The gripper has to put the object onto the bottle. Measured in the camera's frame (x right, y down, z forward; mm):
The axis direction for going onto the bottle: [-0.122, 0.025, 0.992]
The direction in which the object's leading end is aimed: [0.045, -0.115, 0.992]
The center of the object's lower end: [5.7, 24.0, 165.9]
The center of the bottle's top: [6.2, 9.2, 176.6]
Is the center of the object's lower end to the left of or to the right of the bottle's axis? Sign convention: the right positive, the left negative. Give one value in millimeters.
-2

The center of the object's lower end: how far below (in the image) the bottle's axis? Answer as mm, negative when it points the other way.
+15

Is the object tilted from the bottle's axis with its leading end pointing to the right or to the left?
right

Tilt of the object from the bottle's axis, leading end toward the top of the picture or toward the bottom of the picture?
up
